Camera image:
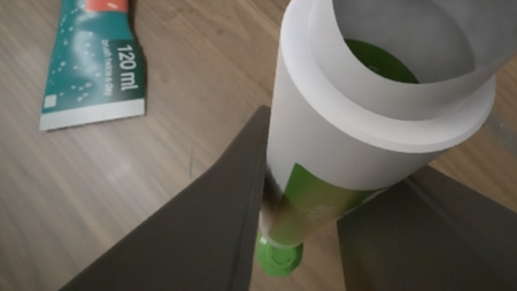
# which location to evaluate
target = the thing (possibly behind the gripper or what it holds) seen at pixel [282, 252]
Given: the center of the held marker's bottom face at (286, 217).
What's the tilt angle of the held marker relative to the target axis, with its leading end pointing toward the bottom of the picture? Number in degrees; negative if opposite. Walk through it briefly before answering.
Leading end at (286, 217)
50 mm back along its center line: (310, 177)
If it were straight, that would be at (312, 229)
The difference has a component of 52.6 px toward the top of the picture
At about 6.06 px/mm, that's 52.6 / 6.06 = 8.7 mm
Its back end leans asin(8.7 / 50) = 10° that way, so its leading end points toward the bottom of the picture
Answer: 10
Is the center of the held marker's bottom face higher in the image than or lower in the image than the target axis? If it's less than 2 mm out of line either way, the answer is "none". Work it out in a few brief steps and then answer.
Leading end at (286, 217), target at (282, 252)
Gap along the axis ≈ 12.5 mm
Pushed straight on, it lands at (283, 215)
Its miss has a component of 36.5 px toward the top of the picture
Scale that way ≈ 3.34 px/mm
Offset = 36.5 / 3.34 = 10.9 mm
Answer: Higher
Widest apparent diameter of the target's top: 37 px
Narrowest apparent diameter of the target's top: 31 px
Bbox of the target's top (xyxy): [266, 234, 298, 270]
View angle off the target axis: 9 degrees
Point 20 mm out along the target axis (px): (287, 262)
